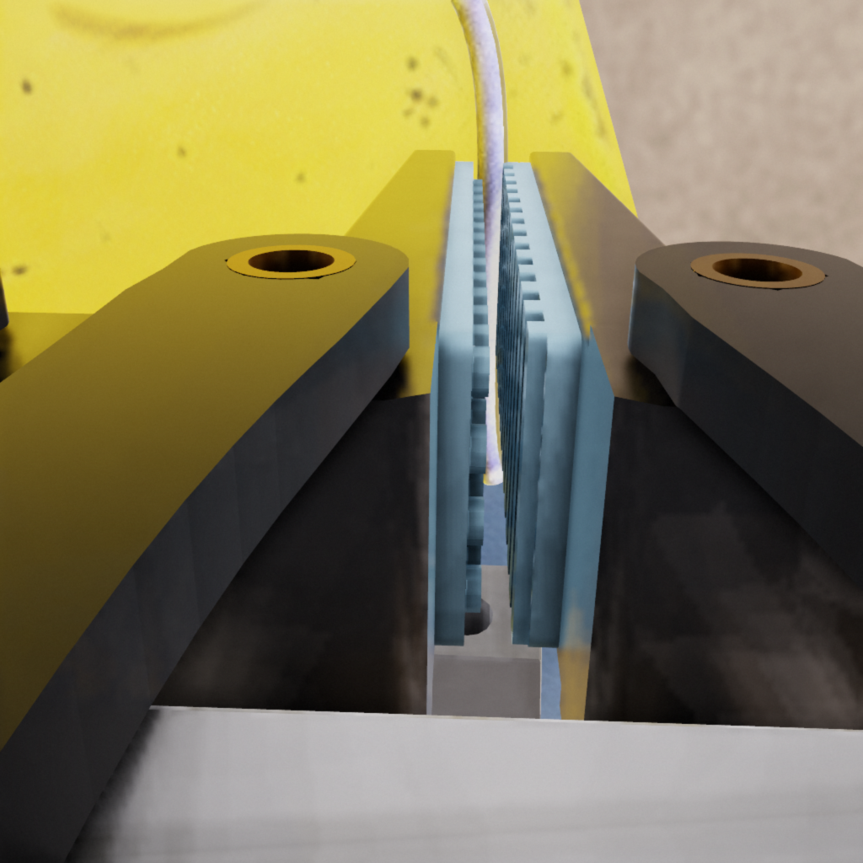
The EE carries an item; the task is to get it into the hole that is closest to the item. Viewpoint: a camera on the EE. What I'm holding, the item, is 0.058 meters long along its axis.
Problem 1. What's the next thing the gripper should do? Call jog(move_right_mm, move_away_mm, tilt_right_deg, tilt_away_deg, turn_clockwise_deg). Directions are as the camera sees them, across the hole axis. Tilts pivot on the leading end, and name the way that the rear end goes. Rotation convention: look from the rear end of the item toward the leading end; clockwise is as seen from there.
jog(-4.5, -3.8, -1, -12, 0)
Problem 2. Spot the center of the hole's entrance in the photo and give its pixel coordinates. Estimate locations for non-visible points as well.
(463, 615)
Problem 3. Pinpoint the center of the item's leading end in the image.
(492, 481)
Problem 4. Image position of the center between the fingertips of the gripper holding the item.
(489, 261)
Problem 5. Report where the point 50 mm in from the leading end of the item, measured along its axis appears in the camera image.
(487, 65)
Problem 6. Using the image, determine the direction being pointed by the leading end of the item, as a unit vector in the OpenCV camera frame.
[0.04, 0.90, 0.42]
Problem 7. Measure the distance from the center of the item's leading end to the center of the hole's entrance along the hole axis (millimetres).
20 mm
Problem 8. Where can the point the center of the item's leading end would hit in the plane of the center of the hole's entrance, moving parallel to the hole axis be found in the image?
(495, 593)
